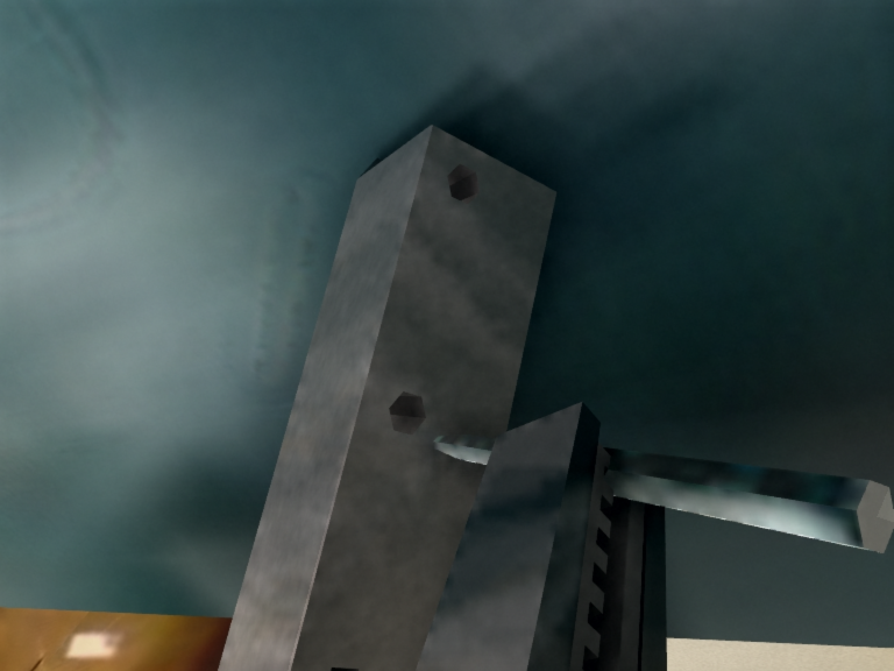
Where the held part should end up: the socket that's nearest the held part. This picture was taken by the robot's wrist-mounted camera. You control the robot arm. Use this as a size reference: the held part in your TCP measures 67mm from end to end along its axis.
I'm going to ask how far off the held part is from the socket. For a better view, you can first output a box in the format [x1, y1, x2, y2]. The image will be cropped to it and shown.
[350, 340, 520, 510]
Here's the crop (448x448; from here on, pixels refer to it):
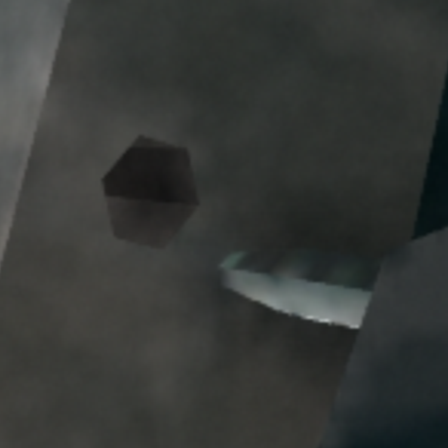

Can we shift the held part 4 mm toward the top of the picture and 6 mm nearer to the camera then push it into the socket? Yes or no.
Yes. It's already straight, so go ahead.
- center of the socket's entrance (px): [151, 192]
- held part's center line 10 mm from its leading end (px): [319, 285]
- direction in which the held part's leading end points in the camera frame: [-0.51, 0.07, 0.86]
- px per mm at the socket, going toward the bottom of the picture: 16.0
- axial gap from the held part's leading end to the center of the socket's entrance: 2 mm
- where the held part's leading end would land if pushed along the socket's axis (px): [221, 269]
